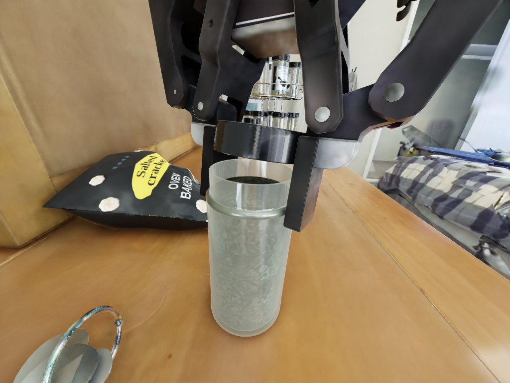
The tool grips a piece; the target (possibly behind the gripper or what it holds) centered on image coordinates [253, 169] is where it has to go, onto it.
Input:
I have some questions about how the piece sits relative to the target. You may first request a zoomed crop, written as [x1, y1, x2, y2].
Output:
[160, 80, 350, 270]
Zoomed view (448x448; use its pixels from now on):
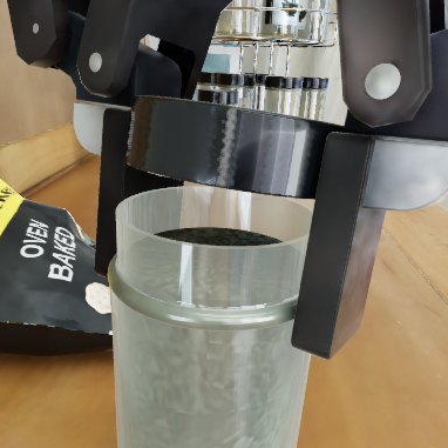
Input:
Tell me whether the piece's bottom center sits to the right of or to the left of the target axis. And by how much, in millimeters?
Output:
3 mm right
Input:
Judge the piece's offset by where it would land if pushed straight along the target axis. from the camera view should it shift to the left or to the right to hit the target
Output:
to the left
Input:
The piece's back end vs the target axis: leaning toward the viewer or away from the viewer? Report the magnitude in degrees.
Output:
8 degrees away
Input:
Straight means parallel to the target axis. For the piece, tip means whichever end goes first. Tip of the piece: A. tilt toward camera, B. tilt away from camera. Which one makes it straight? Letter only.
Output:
B
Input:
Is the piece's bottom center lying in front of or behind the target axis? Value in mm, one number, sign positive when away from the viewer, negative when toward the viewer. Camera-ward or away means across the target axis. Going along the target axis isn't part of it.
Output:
6
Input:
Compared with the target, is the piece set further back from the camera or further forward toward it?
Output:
Further back
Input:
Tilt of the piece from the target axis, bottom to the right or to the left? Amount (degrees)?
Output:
5 degrees left
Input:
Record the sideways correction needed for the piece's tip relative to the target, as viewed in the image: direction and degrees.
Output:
Right, 5°
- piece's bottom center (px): (237, 178)
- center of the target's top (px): (220, 211)
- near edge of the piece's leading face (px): (241, 191)
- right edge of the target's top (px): (323, 217)
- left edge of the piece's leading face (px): (128, 161)
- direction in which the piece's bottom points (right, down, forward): [-0.15, 0.95, 0.27]
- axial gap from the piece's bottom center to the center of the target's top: 5 mm
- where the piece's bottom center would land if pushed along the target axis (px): (236, 204)
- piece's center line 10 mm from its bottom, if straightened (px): (241, 127)
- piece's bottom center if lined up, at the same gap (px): (221, 183)
